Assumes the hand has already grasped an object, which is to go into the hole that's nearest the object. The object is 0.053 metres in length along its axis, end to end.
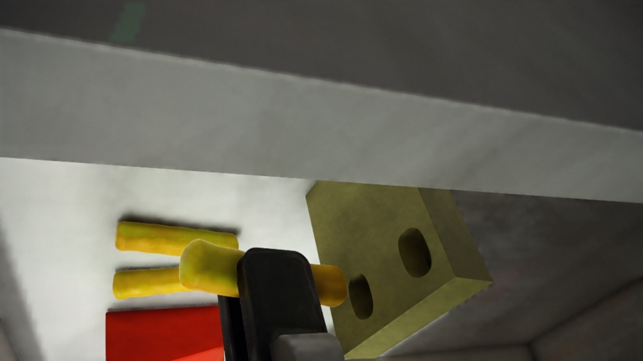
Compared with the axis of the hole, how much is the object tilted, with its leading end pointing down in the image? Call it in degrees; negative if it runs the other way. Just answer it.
+3

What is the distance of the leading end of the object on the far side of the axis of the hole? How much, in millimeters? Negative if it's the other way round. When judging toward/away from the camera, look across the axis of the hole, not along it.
-3.5

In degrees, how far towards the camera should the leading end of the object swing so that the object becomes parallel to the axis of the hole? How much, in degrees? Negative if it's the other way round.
+1
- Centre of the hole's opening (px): [360, 296]
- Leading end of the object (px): [341, 286]
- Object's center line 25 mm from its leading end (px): [275, 275]
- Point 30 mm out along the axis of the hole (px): [285, 290]
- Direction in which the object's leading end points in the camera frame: [0.82, 0.25, 0.51]
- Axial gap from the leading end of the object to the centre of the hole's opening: 11.0 mm
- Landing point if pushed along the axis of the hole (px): [367, 289]
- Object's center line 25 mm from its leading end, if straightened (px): [273, 280]
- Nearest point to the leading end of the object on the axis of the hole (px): [334, 294]
